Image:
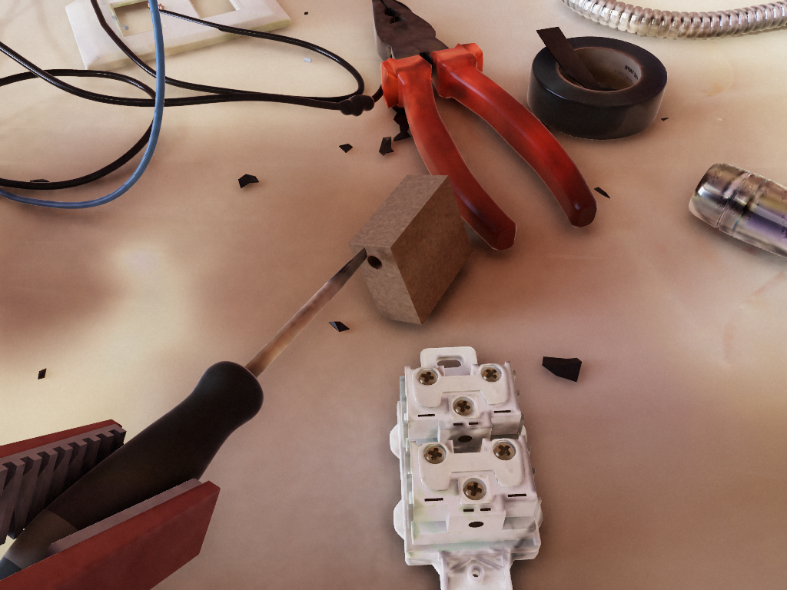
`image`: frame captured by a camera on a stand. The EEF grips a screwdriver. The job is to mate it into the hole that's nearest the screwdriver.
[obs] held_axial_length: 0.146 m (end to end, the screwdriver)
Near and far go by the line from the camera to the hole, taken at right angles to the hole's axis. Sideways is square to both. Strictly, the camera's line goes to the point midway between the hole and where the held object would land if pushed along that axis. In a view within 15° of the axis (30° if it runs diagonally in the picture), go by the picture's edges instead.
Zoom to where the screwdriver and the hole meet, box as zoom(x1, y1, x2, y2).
zoom(280, 190, 410, 320)
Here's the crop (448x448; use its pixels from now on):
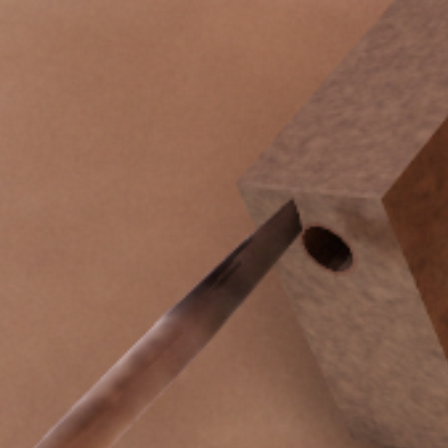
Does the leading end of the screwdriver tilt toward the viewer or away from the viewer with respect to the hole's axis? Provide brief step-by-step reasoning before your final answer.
If it were straight, the screwdriver would be seen about 55° from end-on
It's seen about 51° from end-on
Its rear end leans 55 - 51 = 4° toward the viewer, so its leading end points away from the viewer
Answer: Away
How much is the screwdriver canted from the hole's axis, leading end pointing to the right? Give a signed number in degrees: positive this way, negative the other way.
3
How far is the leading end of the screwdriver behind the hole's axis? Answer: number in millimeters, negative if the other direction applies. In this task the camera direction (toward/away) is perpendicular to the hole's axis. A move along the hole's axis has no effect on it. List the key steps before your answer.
Leading end at (296, 215), hole at (327, 249)
Gap along the axis ≈ 2.9 mm
Pushed straight in, it lands at (311, 197)
Its miss has a component of 30.4 px toward the viewer
Scale that way ≈ 5.85 px/mm
Offset = 30.4 / 5.85 = 5.2 mm
Answer: -5.2
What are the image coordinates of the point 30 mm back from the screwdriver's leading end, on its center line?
(117, 401)
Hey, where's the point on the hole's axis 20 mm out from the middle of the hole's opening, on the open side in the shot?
(220, 381)
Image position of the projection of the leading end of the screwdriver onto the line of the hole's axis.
(313, 267)
